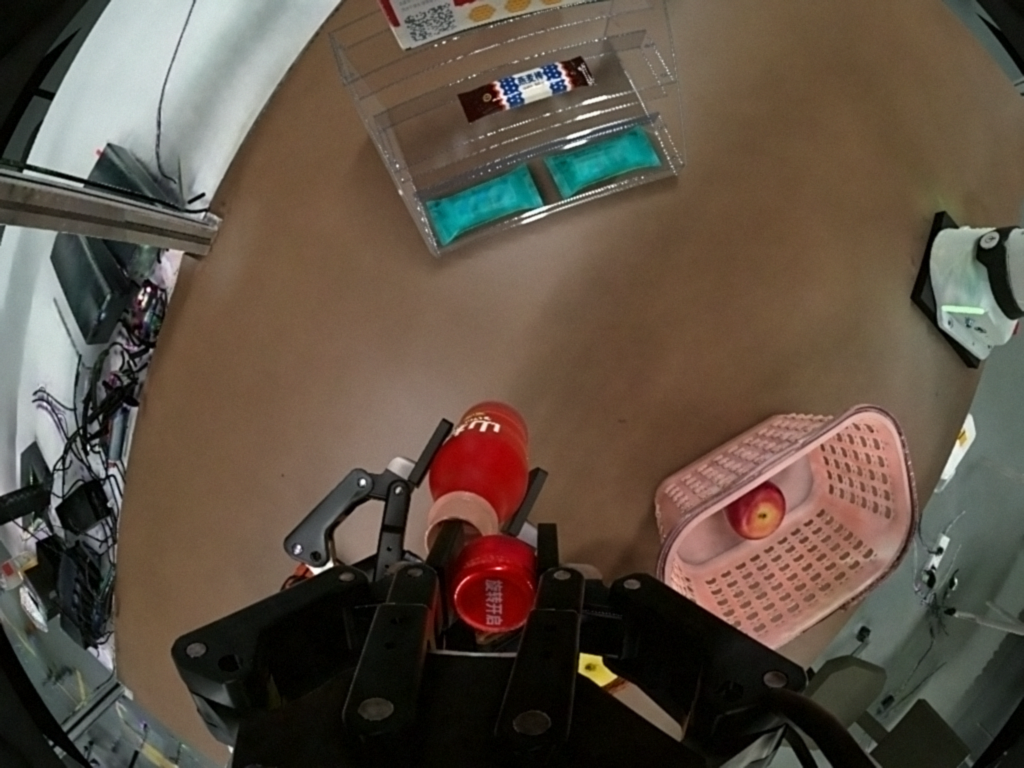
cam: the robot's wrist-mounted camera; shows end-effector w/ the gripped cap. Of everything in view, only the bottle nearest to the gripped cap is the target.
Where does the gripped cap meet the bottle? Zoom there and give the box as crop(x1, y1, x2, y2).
crop(360, 440, 630, 710)
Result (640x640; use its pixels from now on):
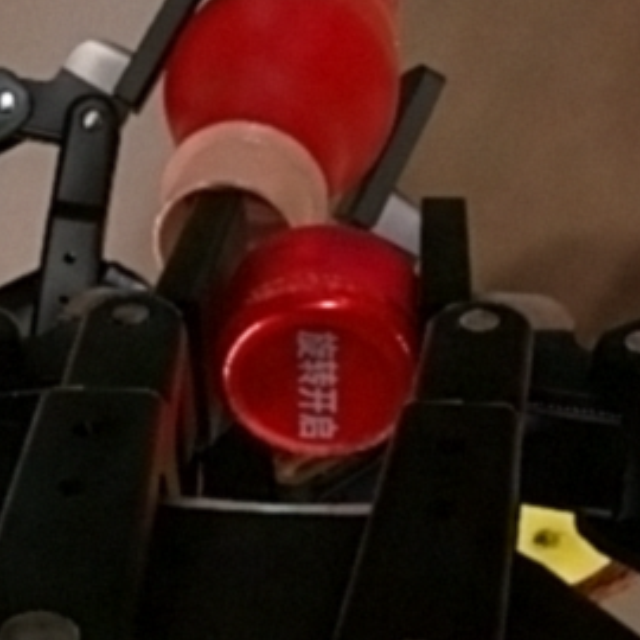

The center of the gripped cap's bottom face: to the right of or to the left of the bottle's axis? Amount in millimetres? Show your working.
Leading end at [326, 305], bottle at [226, 248]
Gap along the axis ≈ 12.7 mm
Pushed straight on, it lands at [333, 264]
Its miss has a component of 106.9 px right
Scale that way ≈ 6.52 px/mm
Offset = 106.9 / 6.52 = 16.4 mm
Final answer: 16.4 mm right

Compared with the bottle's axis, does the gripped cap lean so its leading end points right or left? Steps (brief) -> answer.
Leading end at [326, 305]
10 mm back along its center line: [322, 345]
If it were straight, that would be at [320, 341]
The difference has a component of 2.4 px right
At about 7.45 px/mm, that's 2.4 / 7.45 = 0.3 mm
Its tail end leans asin(0.3 / 10) = 2° that way, so its leading end points left
Final answer: left
